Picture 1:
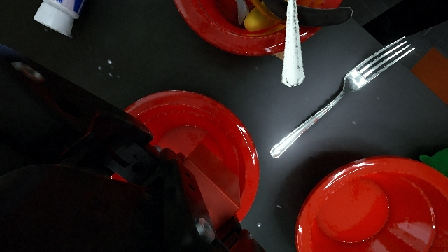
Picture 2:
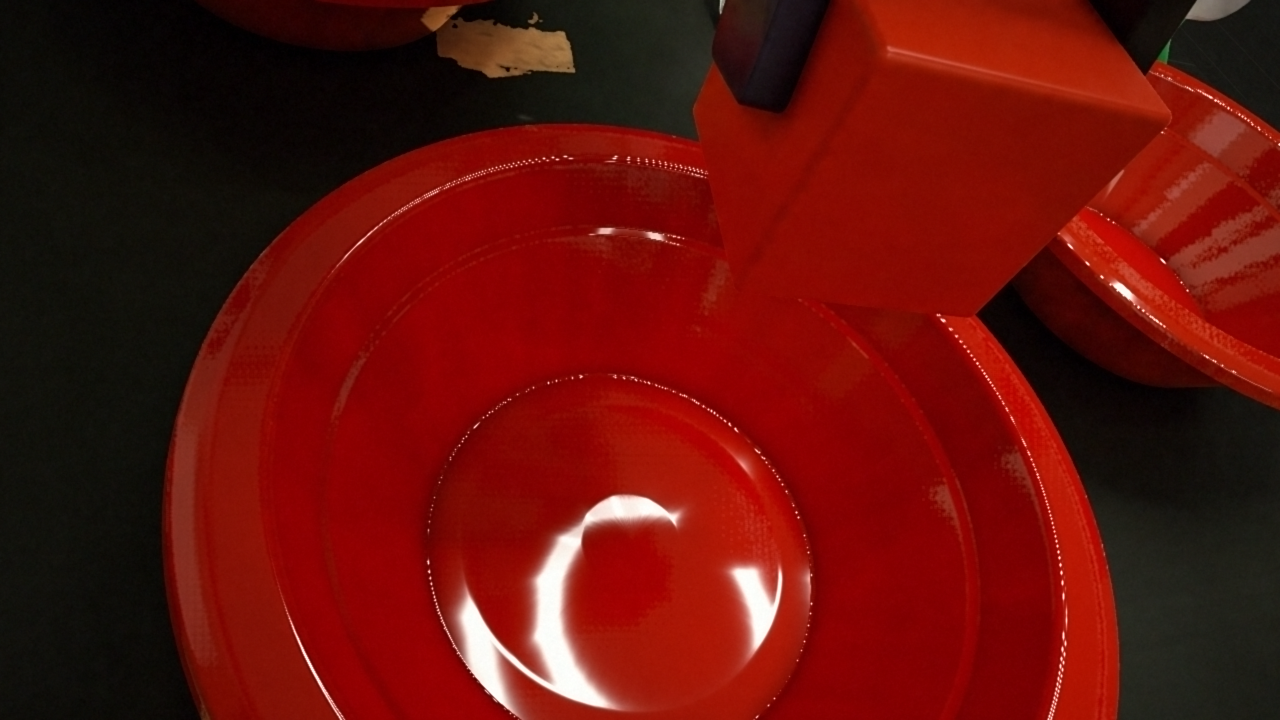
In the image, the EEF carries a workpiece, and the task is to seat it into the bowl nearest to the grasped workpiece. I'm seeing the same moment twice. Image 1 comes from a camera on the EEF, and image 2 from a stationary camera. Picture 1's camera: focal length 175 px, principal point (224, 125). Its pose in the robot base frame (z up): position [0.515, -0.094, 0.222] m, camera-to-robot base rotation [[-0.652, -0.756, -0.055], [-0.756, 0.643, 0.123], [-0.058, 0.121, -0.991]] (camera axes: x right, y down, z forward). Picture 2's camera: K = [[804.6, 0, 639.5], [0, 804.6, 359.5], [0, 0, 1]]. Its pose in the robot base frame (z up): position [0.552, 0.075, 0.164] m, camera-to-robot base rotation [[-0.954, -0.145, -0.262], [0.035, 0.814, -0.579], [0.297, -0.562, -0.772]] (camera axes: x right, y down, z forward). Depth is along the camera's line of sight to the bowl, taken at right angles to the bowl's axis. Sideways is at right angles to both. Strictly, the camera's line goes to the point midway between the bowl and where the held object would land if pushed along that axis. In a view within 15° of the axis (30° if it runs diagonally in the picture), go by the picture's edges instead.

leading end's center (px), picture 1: (202, 177)
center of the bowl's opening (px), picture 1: (176, 173)
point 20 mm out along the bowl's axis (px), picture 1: (170, 181)
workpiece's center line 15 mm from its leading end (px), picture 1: (199, 184)
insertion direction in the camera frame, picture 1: [0.06, -0.12, 0.99]
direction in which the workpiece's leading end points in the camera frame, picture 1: [0.06, -0.12, 0.99]
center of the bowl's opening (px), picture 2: (706, 437)
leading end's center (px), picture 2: (825, 212)
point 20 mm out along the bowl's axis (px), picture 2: (750, 379)
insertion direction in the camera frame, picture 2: [-0.30, 0.56, 0.77]
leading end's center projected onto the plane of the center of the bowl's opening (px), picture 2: (756, 314)
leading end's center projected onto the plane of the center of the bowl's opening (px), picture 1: (207, 165)
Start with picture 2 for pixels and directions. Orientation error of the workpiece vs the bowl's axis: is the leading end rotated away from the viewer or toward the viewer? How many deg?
0°
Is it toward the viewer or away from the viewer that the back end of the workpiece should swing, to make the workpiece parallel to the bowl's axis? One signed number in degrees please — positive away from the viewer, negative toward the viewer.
0
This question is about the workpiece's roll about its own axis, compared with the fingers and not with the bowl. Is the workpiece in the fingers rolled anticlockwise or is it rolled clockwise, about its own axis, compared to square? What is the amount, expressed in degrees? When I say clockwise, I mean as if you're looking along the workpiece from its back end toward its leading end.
anticlockwise, 3°
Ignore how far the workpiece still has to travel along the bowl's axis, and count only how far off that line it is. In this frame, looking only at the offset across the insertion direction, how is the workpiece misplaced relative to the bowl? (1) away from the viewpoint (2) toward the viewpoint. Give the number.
1
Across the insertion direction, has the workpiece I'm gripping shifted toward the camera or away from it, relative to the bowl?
It has shifted away from the camera.
